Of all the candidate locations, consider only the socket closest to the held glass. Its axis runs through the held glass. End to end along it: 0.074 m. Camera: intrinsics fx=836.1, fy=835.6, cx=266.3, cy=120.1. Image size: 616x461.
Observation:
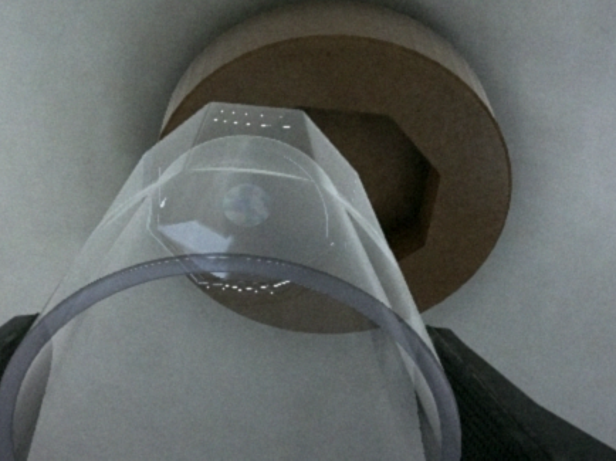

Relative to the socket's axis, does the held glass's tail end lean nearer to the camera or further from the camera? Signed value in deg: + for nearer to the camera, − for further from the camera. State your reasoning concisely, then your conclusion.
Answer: If it were straight, the held glass would be seen about 35° from end-on
It's seen about 28° from end-on
Its tail end leans 35 - 28 = 7° nearer to the camera, so its leading end points further from the camera
Answer: 7
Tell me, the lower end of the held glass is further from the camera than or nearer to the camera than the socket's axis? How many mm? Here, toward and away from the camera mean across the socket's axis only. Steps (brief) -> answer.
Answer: Leading end at (247, 202), socket at (329, 201)
Gap along the axis ≈ 11.9 mm
Pushed straight in, it lands at (250, 172)
Its miss has a component of 26.8 px nearer to the camera
Scale that way ≈ 3.56 px/mm
Offset = 26.8 / 3.56 = 7.5 mm
Answer: nearer, 7.5 mm
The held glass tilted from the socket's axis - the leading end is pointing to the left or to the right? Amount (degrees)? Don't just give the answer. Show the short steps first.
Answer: Leading end at (247, 202)
50 mm back along its center line: (235, 347)
If it were straight, that would be at (230, 373)
The difference has a component of 5.3 px to the right
At about 6.02 px/mm, that's 5.3 / 6.02 = 0.9 mm
Its tail end leans asin(0.9 / 50) = 1° that way, so its leading end points to the left
Answer: left, 1 degree
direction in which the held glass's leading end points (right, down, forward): [0.02, -0.39, 0.92]
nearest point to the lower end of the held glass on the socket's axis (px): (330, 232)
